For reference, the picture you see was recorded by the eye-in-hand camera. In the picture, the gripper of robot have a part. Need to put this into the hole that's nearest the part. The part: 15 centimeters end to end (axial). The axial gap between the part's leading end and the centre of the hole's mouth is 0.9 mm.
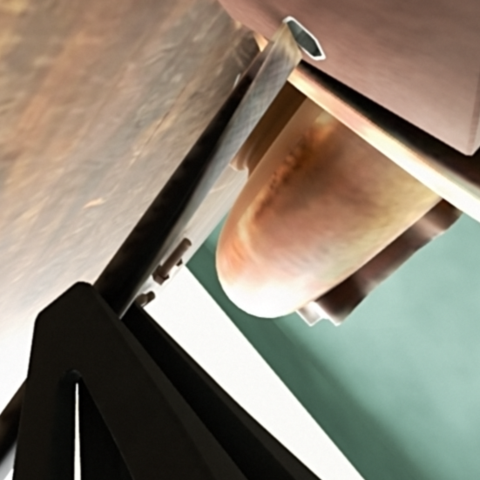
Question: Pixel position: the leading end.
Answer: [293, 40]
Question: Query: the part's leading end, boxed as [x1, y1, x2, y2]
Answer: [281, 21, 303, 57]
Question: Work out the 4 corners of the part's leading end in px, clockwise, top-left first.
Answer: [281, 21], [287, 23], [303, 57], [298, 55]
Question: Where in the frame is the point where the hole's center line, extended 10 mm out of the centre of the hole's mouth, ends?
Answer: [276, 71]
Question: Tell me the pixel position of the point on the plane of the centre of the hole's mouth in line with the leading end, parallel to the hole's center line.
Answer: [295, 37]
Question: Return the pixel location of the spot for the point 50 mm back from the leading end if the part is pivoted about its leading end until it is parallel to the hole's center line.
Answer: [161, 193]
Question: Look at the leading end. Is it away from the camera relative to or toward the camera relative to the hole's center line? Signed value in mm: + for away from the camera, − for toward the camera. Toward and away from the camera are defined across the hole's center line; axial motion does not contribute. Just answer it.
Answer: 3
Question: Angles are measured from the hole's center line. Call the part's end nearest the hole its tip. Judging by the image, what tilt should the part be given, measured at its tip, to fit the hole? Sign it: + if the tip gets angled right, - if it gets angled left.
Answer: 5°
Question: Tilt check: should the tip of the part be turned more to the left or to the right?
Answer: right
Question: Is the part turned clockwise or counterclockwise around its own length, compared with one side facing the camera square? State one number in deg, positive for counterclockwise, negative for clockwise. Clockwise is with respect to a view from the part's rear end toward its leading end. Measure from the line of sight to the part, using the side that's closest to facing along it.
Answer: 28
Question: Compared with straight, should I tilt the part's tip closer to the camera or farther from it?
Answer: Closer to the camera.
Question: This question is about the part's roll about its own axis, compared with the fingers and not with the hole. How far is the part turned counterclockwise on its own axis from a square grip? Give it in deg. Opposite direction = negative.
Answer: -1
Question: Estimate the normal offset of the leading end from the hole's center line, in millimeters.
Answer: 3 mm
